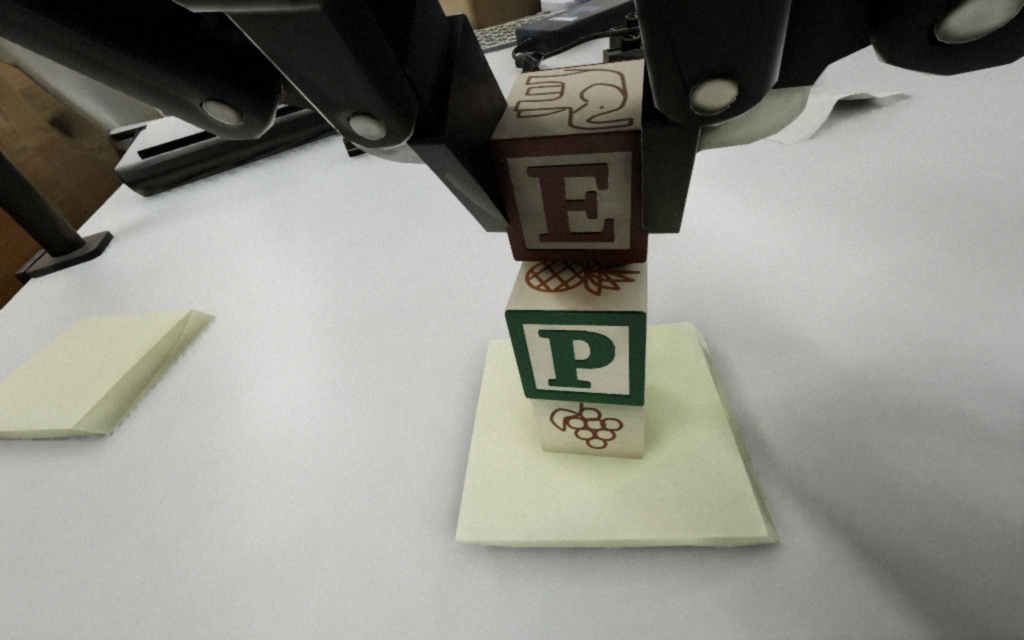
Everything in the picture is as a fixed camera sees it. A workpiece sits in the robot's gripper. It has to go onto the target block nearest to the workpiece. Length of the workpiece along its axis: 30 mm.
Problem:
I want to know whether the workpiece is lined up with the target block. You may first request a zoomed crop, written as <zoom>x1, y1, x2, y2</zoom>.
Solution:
<zoom>410, 70, 750, 410</zoom>
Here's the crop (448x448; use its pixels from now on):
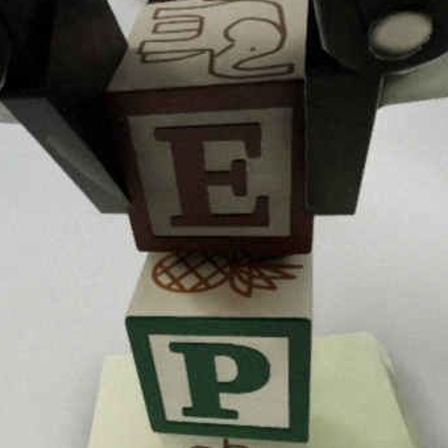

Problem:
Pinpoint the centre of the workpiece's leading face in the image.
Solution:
(231, 198)

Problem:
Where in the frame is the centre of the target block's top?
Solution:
(223, 264)

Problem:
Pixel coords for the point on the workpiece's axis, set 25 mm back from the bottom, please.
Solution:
(220, 65)

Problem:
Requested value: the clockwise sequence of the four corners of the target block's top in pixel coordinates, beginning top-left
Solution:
(157, 221), (313, 215), (313, 321), (121, 319)

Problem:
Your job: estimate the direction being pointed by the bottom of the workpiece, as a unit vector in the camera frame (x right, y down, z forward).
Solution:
[0.19, 0.63, 0.75]

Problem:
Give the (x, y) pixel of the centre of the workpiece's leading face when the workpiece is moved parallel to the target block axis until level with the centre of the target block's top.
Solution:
(233, 223)

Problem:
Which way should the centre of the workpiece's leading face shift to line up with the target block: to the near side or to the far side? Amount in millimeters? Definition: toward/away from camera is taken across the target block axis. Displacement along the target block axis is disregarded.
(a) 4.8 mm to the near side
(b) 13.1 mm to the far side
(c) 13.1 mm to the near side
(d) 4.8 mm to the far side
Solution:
c

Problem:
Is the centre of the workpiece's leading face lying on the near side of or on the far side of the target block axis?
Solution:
far side

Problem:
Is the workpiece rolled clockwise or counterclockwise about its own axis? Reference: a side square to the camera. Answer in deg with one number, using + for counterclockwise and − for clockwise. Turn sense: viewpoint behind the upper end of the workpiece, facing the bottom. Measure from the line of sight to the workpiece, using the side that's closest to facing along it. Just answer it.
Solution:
-10

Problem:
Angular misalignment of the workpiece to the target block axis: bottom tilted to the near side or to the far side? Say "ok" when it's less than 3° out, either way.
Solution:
far side

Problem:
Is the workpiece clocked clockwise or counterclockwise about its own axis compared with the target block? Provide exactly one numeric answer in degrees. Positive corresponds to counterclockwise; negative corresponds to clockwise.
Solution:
-1

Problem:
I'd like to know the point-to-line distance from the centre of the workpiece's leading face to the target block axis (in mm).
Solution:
13.3 mm
